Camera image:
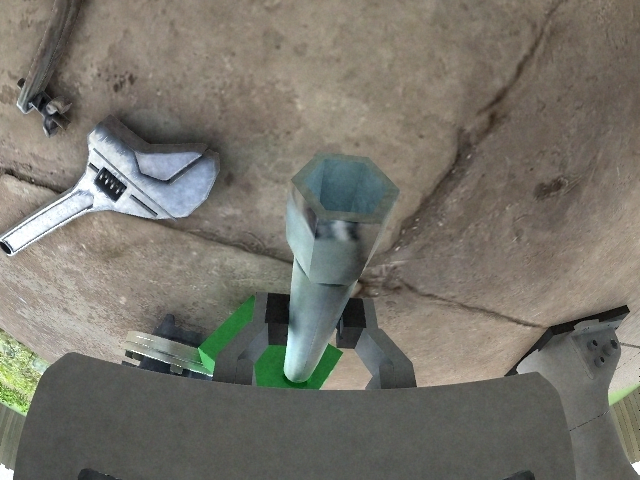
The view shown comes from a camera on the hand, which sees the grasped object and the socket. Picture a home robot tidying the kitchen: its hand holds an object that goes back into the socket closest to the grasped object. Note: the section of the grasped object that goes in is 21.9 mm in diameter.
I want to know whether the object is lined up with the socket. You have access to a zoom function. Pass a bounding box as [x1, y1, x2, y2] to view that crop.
[230, 280, 370, 420]
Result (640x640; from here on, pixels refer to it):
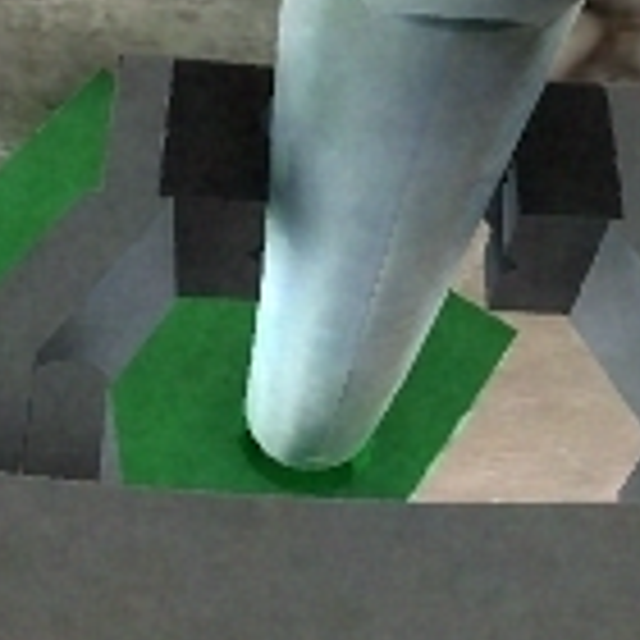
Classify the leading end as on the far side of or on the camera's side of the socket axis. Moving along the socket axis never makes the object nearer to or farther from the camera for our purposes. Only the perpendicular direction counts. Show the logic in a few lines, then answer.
Leading end at [311, 407], socket at [305, 430]
Gap along the axis ≈ 6.0 mm
Pushed straight in, it lands at [306, 421]
Its miss has a component of 9.3 px away from the camera
Scale that way ≈ 5.32 px/mm
Offset = 9.3 / 5.32 = 1.7 mm
So: far side
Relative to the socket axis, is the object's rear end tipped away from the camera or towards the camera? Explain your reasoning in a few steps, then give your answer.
Leading end at [311, 407]
50 mm back along its center line: [333, 326]
If it were straight, that would be at [358, 264]
The difference has a component of 62.9 px towards the camera
At about 6.43 px/mm, that's 62.9 / 6.43 = 9.8 mm
Its rear end leans asin(9.8 / 50) = 11° that way, so its leading end points away from the camera
So: towards
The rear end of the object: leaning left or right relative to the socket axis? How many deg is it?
1° left
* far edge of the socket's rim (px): [324, 372]
